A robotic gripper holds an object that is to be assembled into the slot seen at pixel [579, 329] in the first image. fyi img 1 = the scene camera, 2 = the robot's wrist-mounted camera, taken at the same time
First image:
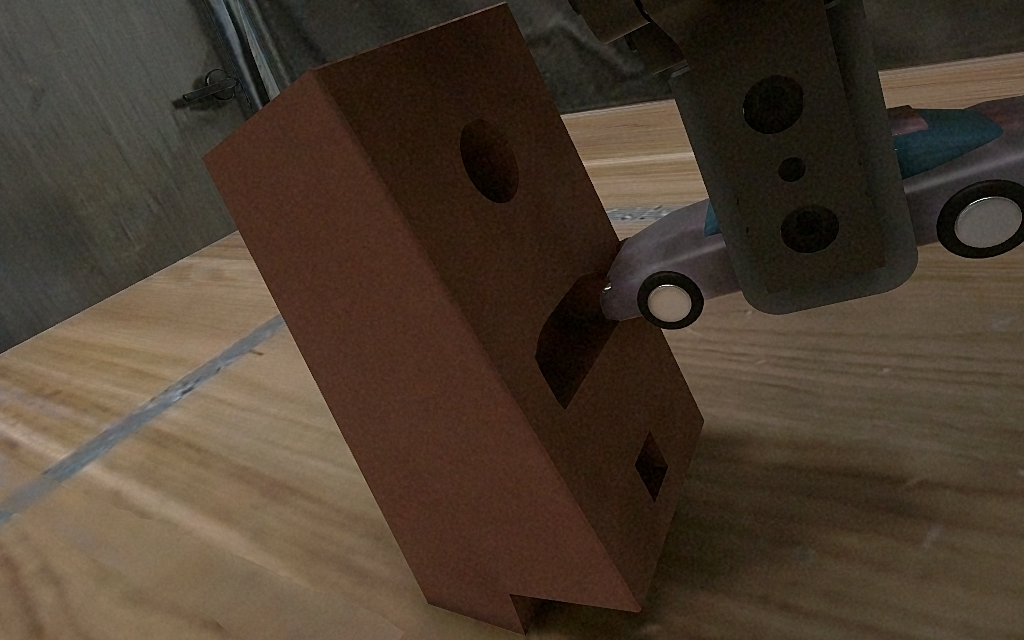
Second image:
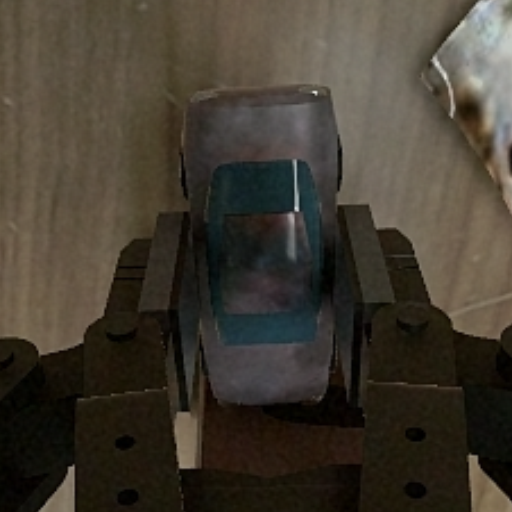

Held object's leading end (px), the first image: x=607, y=281
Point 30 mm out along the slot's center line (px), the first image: x=742, y=295
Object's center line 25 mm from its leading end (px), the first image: x=736, y=243
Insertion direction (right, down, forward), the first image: [-0.76, 0.18, 0.63]
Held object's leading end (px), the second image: x=270, y=401
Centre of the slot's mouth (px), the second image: x=325, y=404
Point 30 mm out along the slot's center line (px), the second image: x=350, y=301
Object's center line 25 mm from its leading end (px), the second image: x=266, y=312
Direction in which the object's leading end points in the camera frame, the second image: [0.06, 0.76, 0.64]
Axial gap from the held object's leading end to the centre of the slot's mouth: 2 mm
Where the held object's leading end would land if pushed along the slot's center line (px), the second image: x=269, y=406
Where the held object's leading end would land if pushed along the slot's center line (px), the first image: x=600, y=283
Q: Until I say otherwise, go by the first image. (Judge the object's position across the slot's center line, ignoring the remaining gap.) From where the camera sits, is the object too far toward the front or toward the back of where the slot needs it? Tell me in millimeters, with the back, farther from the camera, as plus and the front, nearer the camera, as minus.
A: +11 mm
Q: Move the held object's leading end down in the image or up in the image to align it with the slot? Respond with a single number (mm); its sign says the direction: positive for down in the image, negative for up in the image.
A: 8
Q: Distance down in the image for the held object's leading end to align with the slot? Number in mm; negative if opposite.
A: 8
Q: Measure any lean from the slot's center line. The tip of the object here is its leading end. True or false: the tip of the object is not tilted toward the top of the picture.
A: True
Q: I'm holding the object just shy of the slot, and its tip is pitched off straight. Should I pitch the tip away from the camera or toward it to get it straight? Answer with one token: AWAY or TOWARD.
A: AWAY
